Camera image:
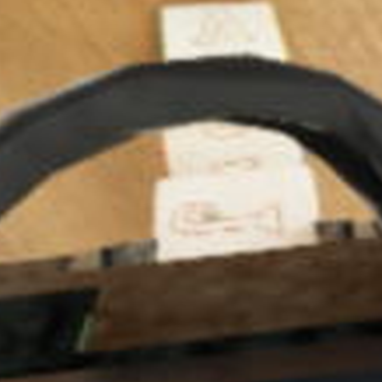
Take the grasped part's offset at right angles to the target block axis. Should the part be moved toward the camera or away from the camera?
away from the camera
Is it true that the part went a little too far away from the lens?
No
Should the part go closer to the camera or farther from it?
Farther
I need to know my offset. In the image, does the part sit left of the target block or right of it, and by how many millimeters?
Left of it, 1.4 mm
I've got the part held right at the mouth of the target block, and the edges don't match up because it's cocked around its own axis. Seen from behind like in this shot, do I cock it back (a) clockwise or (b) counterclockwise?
b
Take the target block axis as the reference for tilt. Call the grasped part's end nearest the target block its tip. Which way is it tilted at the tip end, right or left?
right
